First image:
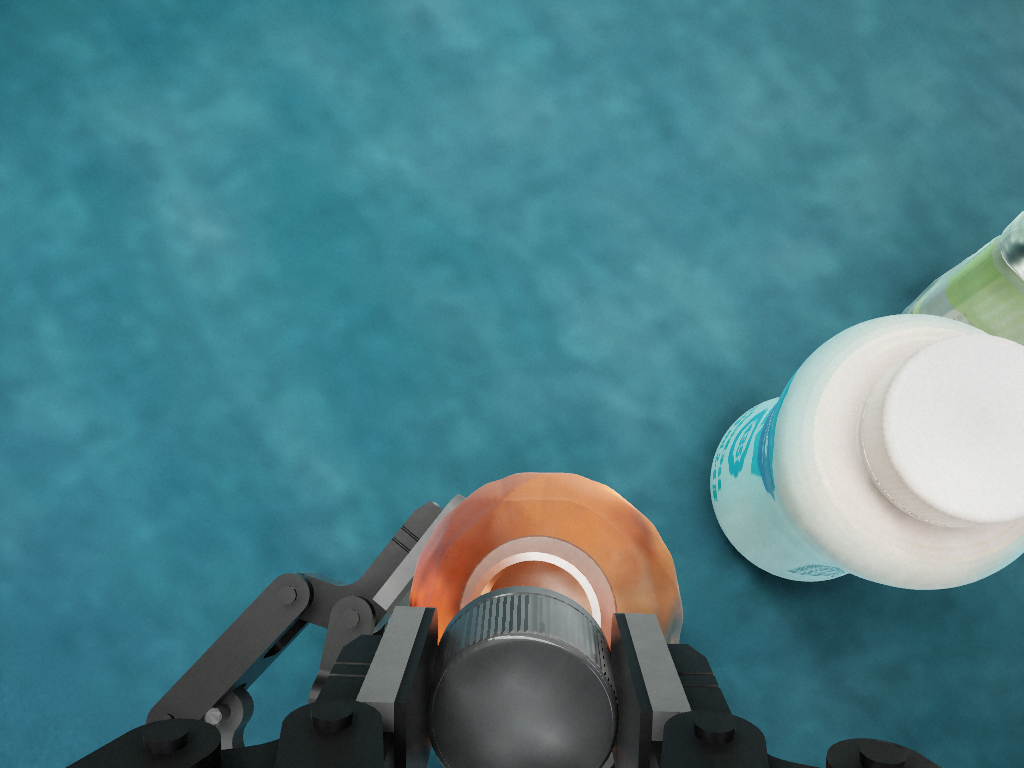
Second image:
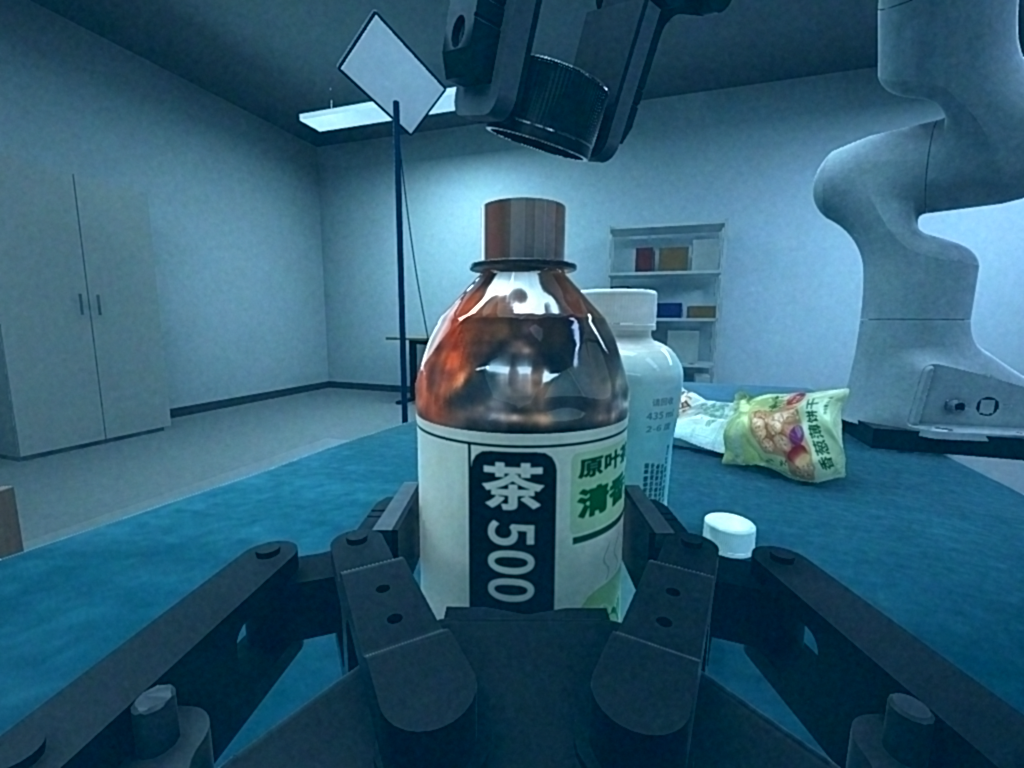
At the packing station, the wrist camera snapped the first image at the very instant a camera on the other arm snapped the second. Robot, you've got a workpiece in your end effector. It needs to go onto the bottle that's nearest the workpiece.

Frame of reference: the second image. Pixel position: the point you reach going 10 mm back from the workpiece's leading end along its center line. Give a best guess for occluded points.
(548, 104)
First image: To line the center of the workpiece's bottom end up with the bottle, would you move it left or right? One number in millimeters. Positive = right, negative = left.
1.0
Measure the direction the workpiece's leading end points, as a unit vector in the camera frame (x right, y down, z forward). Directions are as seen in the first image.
[0.02, -0.21, 0.98]
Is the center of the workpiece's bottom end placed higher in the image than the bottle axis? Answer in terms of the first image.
No
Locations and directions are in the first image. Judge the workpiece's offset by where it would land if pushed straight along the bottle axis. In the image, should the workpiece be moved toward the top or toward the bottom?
Top
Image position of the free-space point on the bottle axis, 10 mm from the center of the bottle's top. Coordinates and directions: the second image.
(524, 173)
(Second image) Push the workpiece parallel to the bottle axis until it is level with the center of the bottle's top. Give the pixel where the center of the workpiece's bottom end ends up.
(536, 203)
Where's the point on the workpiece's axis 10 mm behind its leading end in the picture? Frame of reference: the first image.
(522, 698)
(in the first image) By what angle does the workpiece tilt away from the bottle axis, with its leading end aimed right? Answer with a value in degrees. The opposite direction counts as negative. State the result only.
-2
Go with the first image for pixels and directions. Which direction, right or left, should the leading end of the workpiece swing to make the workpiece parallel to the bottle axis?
Right
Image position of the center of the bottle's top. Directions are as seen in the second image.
(523, 208)
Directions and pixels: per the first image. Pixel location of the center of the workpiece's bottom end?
(523, 667)
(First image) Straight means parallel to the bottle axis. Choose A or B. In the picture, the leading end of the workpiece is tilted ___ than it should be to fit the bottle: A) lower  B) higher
B
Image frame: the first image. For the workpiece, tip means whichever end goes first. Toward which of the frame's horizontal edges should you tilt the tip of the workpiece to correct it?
Toward the bottom edge
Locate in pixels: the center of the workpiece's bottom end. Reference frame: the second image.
(537, 145)
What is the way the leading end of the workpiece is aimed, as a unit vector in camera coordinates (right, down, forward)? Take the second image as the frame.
[-0.28, 0.87, 0.40]
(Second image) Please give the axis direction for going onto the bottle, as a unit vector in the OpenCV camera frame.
[-0.01, 0.99, 0.14]
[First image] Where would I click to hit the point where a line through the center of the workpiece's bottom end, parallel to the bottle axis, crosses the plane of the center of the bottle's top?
(528, 658)
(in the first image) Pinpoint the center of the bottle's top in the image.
(533, 620)
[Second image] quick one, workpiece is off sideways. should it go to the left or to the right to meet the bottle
to the left
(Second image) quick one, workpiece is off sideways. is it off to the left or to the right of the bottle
to the right
